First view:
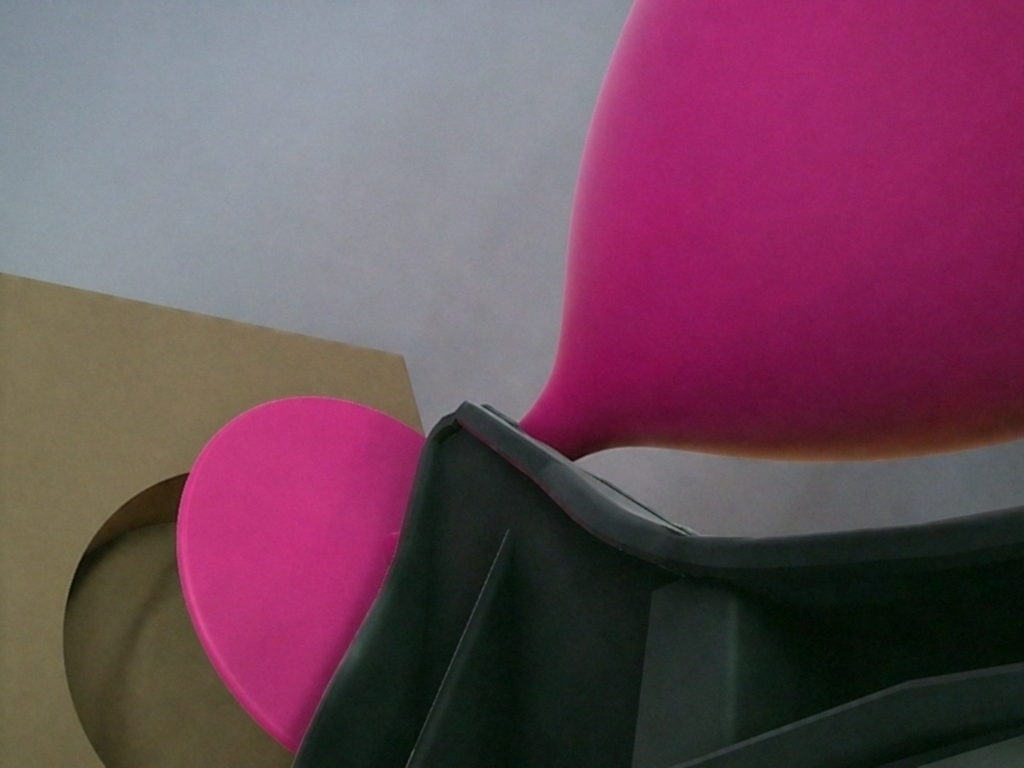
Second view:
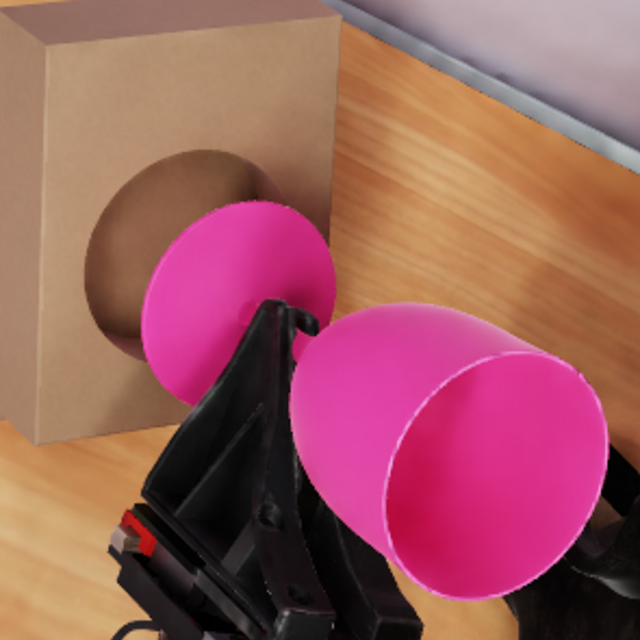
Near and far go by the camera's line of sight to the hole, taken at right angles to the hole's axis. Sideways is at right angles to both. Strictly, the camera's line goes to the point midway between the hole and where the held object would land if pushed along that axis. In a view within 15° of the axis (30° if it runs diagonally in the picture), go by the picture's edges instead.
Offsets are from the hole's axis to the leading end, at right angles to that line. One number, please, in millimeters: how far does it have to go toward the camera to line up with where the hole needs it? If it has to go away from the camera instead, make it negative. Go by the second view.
+3 mm
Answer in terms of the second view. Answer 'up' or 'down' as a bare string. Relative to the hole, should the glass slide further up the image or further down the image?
up
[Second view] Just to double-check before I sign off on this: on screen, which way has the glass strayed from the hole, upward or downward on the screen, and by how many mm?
Downward, 2 mm
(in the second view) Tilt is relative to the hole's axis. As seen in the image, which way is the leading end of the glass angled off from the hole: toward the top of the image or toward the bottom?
bottom
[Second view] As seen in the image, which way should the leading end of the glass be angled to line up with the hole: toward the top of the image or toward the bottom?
top
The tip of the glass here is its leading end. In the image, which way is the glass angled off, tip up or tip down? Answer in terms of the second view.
Tip down
